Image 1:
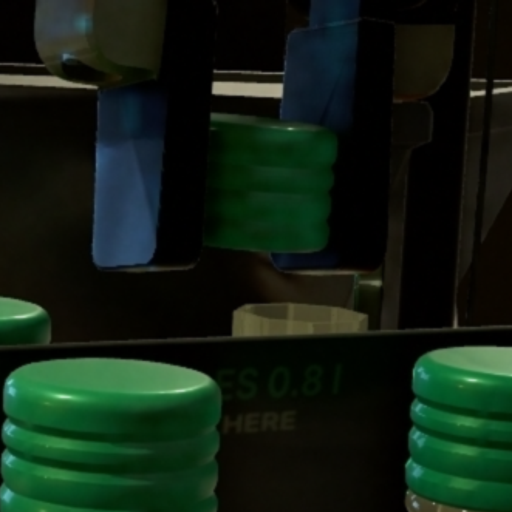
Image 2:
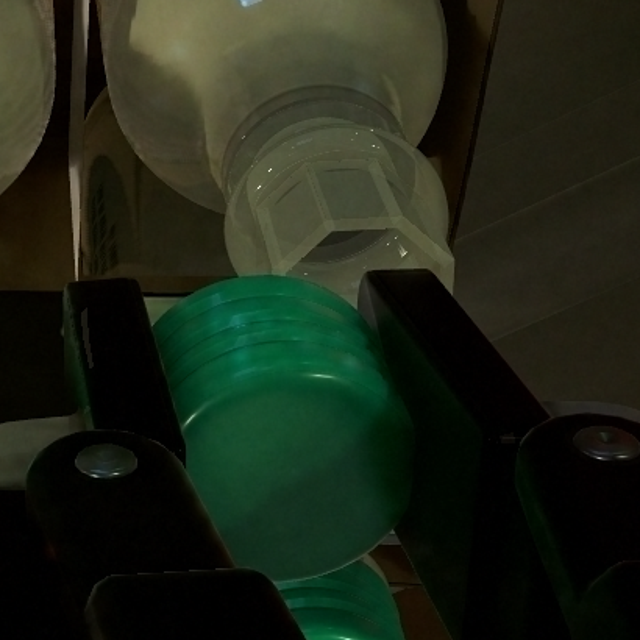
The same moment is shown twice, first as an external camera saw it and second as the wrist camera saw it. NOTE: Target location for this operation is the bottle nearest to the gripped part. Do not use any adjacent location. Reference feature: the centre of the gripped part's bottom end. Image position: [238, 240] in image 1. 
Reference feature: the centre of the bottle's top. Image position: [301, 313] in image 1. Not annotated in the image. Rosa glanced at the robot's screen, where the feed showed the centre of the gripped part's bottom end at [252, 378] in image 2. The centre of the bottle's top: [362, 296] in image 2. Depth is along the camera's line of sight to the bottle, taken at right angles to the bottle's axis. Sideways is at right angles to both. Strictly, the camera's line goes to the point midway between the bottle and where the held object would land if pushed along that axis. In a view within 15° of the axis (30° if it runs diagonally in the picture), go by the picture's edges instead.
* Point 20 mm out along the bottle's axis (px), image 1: [308, 180]
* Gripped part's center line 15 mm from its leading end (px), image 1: [249, 138]
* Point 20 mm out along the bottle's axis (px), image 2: [401, 401]
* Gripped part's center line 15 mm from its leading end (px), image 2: [280, 467]
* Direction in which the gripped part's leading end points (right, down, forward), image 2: [0.01, -0.45, 0.89]
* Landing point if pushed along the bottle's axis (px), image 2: [239, 320]
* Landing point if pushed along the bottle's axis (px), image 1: [234, 318]
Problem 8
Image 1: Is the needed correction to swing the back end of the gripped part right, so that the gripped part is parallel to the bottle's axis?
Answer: No
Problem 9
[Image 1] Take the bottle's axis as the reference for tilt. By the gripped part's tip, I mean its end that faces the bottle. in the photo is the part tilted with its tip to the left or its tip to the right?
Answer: left
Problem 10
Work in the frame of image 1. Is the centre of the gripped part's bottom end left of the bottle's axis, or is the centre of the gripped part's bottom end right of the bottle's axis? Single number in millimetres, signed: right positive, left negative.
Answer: -9.7
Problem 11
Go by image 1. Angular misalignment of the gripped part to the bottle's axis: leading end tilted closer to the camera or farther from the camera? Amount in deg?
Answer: Closer, 1°
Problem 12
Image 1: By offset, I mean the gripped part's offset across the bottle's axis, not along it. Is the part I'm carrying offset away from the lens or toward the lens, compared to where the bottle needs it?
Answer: It's offset toward the lens.
